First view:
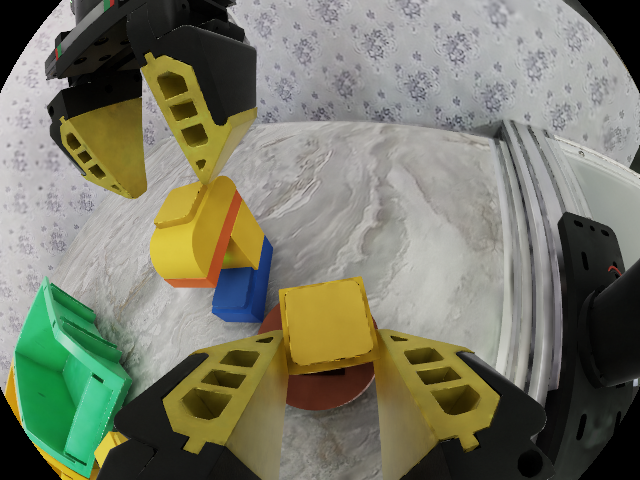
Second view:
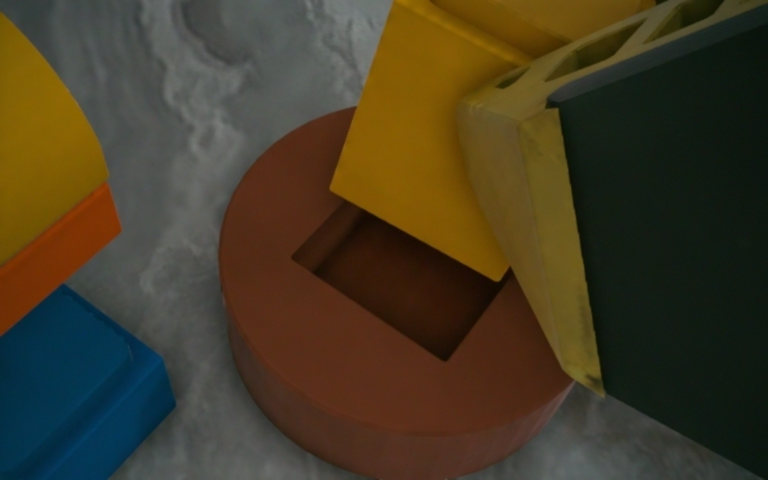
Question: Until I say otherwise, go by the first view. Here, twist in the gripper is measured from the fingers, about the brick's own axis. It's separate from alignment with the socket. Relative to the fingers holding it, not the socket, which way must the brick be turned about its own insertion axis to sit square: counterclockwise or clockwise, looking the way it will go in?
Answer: Clockwise
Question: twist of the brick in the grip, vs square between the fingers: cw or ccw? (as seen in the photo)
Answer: ccw
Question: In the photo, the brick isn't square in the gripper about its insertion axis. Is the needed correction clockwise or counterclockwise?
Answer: Clockwise
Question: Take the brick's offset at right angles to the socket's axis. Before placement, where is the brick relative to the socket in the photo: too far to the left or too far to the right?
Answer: It's too far to the right.
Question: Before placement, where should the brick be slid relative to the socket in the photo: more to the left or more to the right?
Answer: It should be slid more to the left.
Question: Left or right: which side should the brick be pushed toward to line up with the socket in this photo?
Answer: left
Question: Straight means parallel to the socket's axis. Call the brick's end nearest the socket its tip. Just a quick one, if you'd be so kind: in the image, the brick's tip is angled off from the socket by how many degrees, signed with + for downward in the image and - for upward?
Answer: -6.0°
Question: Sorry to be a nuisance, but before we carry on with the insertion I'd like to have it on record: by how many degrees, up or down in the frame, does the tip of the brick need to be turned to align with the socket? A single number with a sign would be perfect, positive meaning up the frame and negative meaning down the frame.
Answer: -6.0°
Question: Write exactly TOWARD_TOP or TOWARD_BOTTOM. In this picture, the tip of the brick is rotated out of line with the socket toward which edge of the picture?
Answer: TOWARD_TOP
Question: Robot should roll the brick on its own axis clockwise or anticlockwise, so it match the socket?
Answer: clockwise
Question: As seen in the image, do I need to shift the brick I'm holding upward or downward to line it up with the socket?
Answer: downward
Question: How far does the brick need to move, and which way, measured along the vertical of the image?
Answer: 1.4 mm toward the bottom
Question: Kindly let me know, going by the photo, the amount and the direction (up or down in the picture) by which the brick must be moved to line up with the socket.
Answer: Down, 1.4 mm
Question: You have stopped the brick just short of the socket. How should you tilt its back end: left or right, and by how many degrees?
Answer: Left, 10.0°
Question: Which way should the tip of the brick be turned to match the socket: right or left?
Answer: Right
